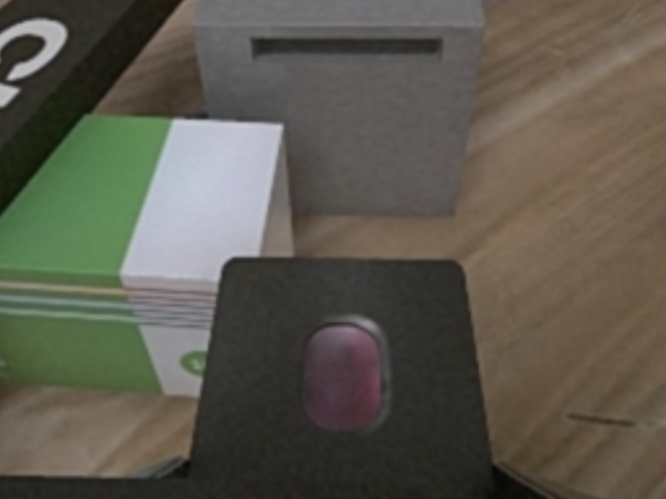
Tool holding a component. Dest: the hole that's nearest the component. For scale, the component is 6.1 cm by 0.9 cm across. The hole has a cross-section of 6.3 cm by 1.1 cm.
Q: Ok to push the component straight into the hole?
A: Not yet. Swing the component's back end 3° further from the camera, pivoting on its leading end. Shift the component 9.4 mm nearer to the camera. Then slide it straight in.
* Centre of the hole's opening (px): (346, 50)
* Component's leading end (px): (343, 267)
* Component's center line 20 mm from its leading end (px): (342, 340)
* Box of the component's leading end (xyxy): [226, 255, 459, 279]
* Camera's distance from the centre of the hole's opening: 23.2 cm
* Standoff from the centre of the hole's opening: 74.5 mm
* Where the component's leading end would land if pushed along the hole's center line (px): (345, 71)
